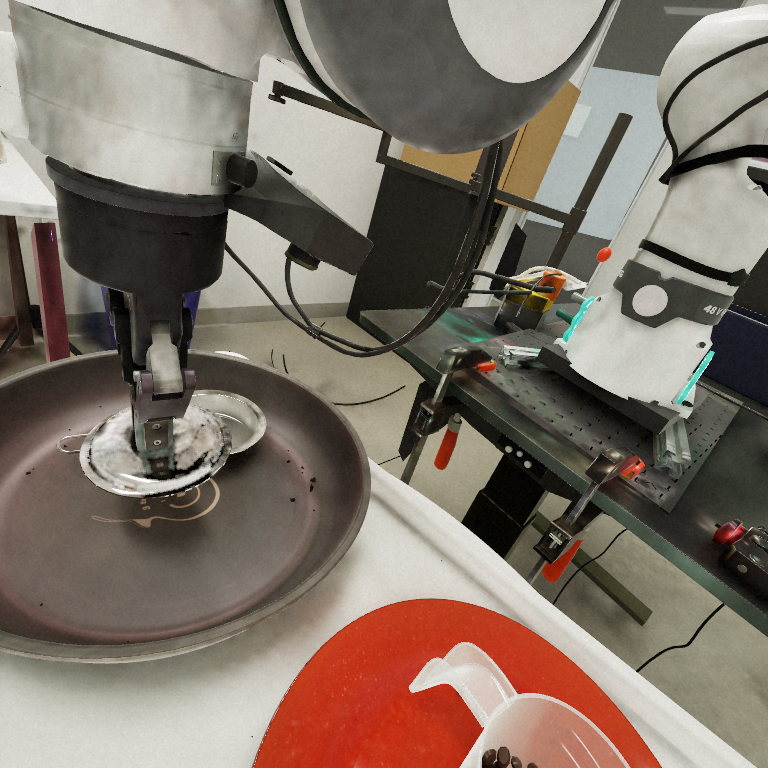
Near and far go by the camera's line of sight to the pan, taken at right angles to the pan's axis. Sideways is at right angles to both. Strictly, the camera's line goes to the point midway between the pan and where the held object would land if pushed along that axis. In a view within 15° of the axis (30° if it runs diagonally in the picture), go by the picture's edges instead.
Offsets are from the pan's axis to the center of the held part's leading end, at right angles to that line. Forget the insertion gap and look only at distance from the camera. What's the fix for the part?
Move it away from the camera.
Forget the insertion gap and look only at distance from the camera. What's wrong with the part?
Too close to the camera.
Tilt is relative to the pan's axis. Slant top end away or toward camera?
away
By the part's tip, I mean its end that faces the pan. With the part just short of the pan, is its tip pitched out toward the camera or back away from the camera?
Back away from the camera
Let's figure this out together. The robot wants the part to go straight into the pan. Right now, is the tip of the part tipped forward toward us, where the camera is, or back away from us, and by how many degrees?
Back away from us, 4 degrees.
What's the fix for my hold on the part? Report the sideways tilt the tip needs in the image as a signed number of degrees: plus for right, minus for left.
-4°
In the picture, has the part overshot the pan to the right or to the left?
It has overshot to the left.
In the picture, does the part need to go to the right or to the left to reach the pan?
It needs to go to the right.
